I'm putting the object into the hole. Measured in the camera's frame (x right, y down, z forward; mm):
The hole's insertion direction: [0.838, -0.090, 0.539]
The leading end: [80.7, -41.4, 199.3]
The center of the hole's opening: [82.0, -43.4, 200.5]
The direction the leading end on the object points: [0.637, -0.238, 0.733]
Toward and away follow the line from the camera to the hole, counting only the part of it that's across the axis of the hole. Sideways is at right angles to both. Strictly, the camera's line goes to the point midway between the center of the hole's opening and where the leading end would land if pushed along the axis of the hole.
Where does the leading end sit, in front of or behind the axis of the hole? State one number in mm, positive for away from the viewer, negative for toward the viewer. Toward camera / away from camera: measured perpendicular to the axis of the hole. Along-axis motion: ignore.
-0.7
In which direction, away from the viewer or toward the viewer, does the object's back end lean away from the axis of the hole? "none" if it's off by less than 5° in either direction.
Toward
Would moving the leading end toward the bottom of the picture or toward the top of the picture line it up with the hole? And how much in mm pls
1.8 mm up
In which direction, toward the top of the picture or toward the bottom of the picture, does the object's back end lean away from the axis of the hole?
Down
